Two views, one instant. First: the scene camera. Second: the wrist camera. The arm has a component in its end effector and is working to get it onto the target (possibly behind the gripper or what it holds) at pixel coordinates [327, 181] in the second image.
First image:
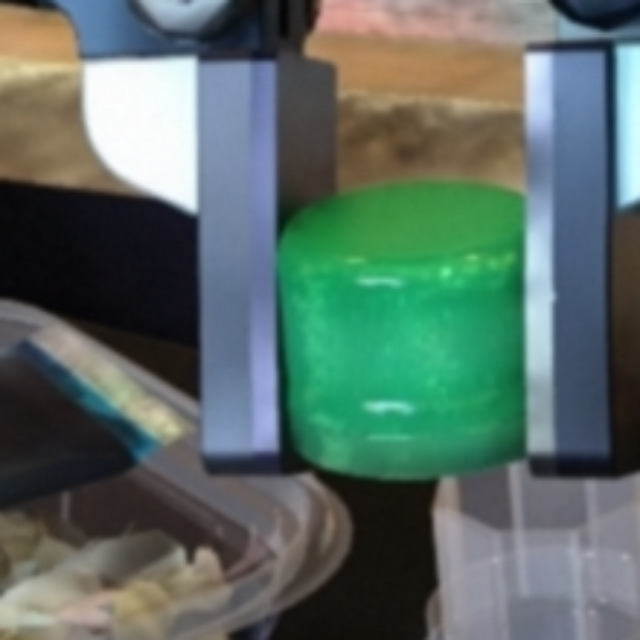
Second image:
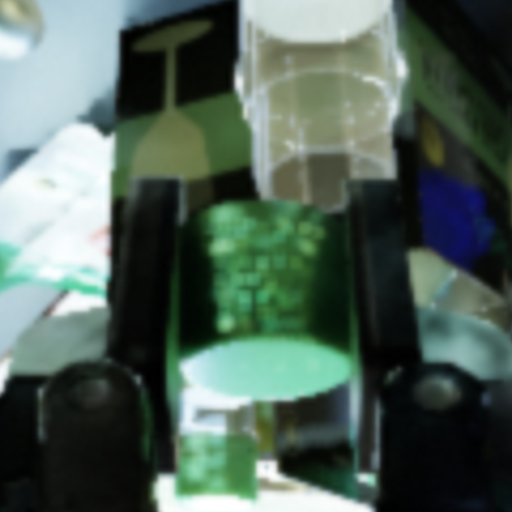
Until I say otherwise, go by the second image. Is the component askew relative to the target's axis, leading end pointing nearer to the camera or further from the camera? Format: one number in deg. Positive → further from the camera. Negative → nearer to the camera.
4.0
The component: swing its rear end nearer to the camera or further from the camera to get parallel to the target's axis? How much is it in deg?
Further, 4.0°
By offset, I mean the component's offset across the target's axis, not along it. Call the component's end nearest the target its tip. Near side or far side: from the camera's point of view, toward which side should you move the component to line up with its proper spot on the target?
Near side
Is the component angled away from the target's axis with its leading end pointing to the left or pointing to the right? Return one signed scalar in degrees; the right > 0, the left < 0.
-0.5
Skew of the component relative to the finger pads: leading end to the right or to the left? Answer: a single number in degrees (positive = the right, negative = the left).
-1.4
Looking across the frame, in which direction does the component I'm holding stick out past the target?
To the left.
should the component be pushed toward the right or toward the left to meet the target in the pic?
toward the right
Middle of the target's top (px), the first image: (544, 487)
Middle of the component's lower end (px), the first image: (427, 427)
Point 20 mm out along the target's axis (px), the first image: (528, 286)
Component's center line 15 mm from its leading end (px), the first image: (416, 270)
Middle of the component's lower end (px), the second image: (261, 243)
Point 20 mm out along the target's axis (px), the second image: (334, 312)
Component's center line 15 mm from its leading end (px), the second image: (264, 339)
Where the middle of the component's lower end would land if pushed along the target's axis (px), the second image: (260, 194)
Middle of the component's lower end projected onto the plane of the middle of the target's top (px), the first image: (434, 504)
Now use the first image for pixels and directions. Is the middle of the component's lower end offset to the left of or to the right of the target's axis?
Left
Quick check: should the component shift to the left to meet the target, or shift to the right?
It should shift to the right.
